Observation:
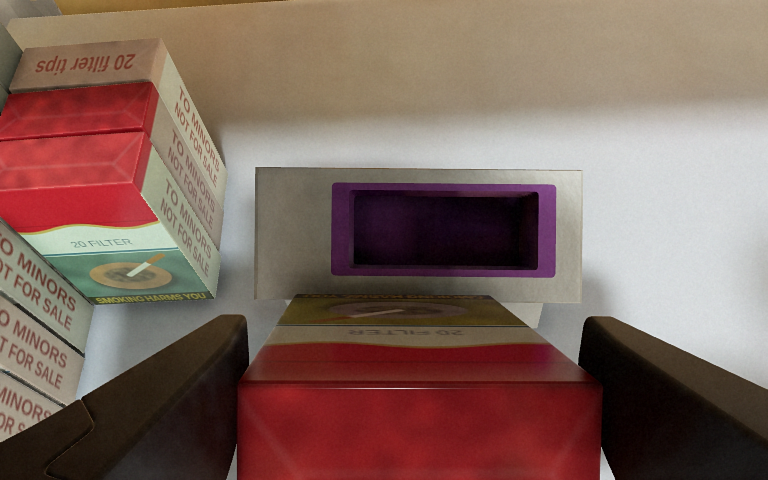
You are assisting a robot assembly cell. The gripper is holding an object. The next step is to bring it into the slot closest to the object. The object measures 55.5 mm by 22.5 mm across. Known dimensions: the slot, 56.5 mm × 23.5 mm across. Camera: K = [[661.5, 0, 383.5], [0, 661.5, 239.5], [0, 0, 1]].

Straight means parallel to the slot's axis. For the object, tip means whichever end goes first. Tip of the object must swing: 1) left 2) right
2
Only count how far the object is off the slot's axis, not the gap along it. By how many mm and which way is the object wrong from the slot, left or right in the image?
15.1 mm left
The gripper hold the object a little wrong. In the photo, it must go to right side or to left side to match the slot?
Right side
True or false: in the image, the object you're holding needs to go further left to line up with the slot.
False
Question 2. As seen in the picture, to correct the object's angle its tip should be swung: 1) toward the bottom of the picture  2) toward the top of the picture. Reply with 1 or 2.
1
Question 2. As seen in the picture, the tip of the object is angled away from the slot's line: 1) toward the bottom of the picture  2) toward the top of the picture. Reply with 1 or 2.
2
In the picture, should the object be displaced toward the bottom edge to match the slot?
No
